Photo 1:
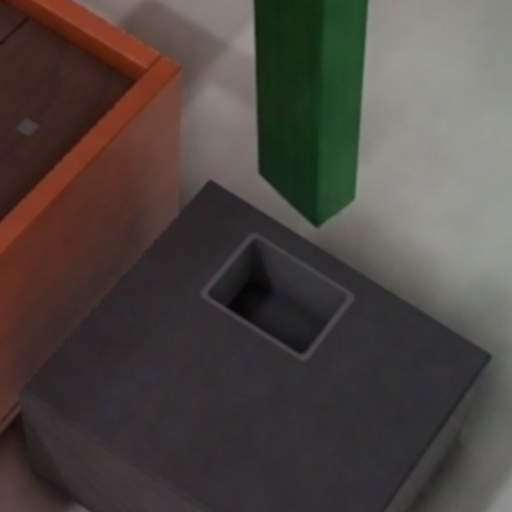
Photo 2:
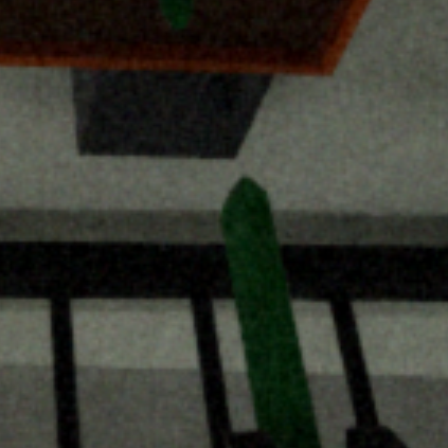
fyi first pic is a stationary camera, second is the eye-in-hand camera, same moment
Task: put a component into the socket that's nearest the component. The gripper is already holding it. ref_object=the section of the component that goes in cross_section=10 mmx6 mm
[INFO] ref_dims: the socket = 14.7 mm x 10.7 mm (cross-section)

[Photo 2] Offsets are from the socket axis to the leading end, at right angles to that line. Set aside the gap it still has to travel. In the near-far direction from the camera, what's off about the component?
It's too far from the camera.
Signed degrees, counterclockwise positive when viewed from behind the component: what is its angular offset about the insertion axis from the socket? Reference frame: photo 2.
-13
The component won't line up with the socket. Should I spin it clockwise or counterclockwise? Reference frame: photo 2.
Spin it 13° counterclockwise.
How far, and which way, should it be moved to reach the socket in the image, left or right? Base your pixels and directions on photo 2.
0.8 mm right
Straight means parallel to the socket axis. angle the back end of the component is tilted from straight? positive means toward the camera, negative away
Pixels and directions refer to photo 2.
+4°
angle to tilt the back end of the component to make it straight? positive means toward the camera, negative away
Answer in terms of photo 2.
-4°
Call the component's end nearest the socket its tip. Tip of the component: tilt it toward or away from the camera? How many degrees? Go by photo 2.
Toward, 4°
